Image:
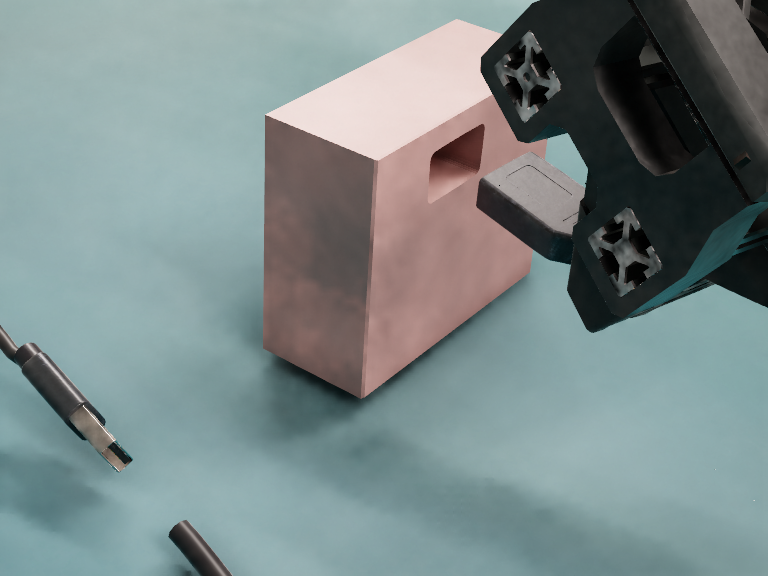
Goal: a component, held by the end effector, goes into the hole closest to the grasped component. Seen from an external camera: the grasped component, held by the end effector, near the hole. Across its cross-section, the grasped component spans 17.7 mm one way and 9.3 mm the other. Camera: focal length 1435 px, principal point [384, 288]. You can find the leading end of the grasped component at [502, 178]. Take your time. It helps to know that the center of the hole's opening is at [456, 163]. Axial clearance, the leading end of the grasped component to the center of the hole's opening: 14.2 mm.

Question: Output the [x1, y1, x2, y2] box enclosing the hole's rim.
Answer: [426, 121, 485, 206]
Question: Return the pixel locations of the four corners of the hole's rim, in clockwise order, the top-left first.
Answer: [430, 153], [485, 121], [480, 172], [426, 206]
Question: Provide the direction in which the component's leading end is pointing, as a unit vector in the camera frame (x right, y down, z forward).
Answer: [-0.66, -0.55, 0.51]
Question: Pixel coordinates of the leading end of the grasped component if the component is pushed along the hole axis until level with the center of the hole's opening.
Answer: [451, 158]
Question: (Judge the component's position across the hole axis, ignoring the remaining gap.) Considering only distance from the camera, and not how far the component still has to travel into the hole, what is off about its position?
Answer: It is too close to the camera
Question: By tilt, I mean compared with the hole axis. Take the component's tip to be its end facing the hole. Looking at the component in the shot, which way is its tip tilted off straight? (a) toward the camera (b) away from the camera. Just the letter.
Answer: b
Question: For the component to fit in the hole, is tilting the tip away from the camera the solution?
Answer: No
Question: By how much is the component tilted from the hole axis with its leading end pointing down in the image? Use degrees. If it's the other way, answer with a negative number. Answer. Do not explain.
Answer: -12
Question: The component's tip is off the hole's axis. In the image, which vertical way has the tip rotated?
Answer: Up
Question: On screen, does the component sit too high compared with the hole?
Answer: Yes
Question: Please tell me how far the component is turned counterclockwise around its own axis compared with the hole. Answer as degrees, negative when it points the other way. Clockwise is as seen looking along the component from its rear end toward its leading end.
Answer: 7
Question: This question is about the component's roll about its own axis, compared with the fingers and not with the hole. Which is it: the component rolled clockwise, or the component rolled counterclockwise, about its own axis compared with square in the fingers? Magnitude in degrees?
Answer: 11° counterclockwise
